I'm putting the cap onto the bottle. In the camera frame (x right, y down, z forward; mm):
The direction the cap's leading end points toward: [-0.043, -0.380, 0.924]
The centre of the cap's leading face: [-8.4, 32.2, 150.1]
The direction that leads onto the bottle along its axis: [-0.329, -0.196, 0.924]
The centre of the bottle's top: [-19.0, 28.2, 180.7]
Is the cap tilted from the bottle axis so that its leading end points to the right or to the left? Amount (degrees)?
Right, 16 degrees
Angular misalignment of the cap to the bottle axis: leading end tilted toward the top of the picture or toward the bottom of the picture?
Up
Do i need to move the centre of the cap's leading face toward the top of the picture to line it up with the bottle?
No
